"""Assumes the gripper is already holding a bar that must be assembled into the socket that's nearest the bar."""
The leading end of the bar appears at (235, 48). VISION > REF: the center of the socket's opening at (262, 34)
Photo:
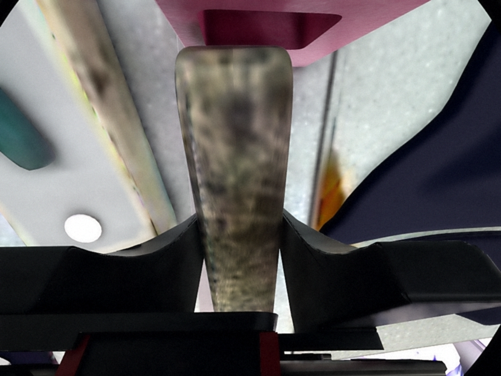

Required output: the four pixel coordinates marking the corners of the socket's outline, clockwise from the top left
(194, 8), (348, 14), (301, 50), (206, 48)
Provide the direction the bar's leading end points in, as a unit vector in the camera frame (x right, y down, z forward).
[-0.01, -0.86, -0.51]
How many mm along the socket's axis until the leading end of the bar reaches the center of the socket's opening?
4.5 mm
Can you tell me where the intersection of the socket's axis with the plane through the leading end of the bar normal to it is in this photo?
(262, 47)
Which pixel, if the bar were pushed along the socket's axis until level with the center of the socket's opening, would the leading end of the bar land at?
(234, 36)
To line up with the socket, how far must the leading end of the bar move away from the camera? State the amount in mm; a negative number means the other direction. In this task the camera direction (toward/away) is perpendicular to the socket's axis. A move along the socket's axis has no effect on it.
-1.1
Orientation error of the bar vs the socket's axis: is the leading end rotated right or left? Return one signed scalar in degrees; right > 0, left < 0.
0
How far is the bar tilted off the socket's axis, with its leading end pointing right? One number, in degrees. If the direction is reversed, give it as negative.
0
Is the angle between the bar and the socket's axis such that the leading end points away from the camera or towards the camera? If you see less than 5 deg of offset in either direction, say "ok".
towards
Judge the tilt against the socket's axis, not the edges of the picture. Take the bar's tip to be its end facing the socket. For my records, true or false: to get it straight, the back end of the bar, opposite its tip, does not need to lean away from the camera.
True
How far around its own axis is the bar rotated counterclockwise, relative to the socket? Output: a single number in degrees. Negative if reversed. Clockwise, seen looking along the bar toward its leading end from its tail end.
7
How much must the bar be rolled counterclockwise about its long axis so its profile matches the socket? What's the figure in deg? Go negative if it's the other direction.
-7
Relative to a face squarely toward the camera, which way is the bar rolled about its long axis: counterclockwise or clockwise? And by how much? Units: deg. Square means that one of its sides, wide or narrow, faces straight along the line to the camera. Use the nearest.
counterclockwise, 3 deg
